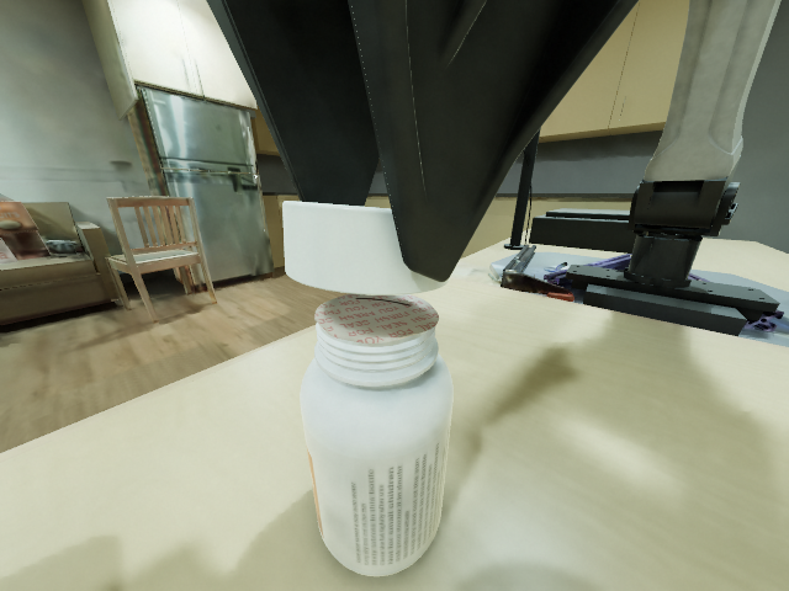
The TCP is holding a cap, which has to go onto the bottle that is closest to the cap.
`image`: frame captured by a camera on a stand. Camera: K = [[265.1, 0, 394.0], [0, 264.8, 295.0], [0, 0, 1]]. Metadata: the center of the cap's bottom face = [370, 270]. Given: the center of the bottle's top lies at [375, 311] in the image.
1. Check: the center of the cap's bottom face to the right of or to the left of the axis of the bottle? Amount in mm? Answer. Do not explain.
1.4 mm left

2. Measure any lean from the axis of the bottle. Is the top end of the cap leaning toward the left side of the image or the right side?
Right side

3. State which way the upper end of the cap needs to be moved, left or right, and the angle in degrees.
Left, 4 degrees

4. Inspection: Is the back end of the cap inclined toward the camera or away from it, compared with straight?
The back end is inclined 2° away from the camera.

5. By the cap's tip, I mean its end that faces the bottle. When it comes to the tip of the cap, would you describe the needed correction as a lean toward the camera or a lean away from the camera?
Away

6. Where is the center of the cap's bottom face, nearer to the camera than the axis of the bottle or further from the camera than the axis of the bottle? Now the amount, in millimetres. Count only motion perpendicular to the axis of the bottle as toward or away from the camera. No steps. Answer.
1.0 mm nearer

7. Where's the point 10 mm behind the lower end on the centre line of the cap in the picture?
[371, 234]

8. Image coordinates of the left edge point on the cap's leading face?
[288, 266]

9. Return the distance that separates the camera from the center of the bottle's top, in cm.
8.1 cm

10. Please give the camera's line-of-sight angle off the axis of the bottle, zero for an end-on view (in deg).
66

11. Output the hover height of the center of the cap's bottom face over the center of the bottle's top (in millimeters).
13.0

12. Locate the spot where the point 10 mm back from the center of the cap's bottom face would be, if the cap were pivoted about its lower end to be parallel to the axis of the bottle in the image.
[369, 234]

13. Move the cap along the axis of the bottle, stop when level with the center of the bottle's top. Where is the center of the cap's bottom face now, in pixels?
[371, 312]
